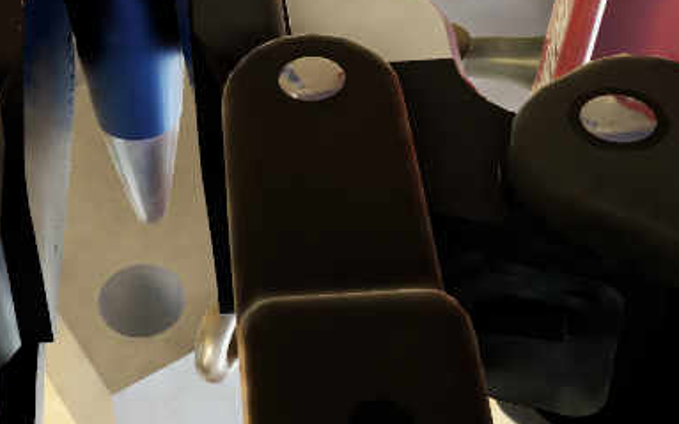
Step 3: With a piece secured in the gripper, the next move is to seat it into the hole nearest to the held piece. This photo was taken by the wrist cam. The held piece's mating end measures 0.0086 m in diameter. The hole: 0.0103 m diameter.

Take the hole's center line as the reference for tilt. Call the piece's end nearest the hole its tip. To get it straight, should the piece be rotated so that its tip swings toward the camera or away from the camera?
Away from the camera
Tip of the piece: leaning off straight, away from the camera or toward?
Toward
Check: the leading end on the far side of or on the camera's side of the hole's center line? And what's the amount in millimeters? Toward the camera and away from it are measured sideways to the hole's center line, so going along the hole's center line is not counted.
camera's side, 4 mm
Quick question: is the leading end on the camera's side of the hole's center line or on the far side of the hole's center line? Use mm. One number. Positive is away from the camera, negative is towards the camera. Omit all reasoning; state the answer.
-4
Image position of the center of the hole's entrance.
[141, 300]
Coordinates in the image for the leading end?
[152, 216]
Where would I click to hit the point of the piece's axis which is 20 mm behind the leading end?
[133, 72]
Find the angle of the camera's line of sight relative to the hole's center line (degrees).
34°
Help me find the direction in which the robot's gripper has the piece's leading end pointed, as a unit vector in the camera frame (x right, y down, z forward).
[0.09, 0.72, 0.69]
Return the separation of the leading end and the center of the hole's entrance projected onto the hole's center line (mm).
20 mm
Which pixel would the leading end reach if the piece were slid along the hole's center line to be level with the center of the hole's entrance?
[167, 322]
